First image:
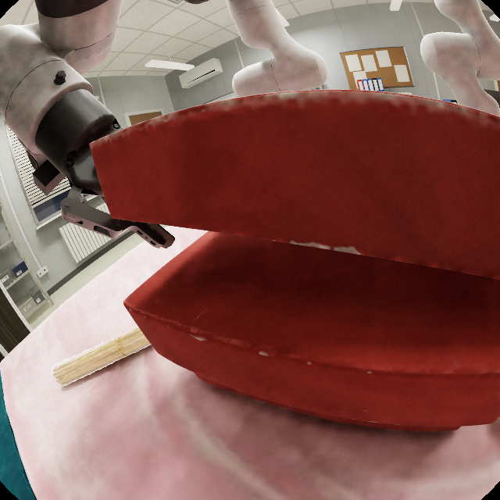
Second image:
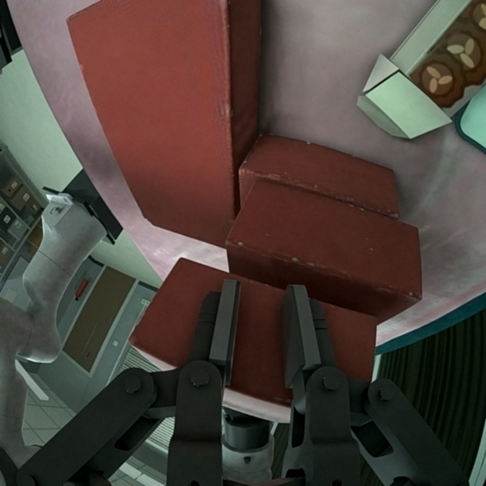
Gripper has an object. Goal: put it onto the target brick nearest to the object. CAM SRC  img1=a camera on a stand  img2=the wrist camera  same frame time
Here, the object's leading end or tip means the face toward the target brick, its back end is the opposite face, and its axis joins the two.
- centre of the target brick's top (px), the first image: (310, 266)
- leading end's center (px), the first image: (310, 195)
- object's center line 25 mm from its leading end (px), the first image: (309, 152)
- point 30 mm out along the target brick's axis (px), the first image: (302, 217)
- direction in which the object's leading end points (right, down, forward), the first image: [0.11, 0.84, 0.53]
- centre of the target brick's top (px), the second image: (291, 325)
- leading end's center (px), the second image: (258, 353)
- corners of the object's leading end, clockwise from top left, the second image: (178, 254), (383, 314), (289, 386), (212, 361)
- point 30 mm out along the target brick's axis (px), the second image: (281, 355)
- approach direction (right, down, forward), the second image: [0.34, -0.80, 0.50]
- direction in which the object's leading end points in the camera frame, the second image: [0.33, -0.69, 0.64]
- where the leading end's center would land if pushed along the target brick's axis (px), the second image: (270, 319)
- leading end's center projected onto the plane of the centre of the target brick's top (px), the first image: (319, 247)

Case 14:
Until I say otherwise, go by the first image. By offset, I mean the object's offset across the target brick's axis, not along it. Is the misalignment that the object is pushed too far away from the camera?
Yes

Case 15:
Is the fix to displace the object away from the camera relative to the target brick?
No

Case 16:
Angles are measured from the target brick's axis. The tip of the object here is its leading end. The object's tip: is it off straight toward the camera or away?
Away, by 4°.

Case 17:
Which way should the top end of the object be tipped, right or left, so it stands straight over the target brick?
It should be tipped left.

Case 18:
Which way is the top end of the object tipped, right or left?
It's tipped right.
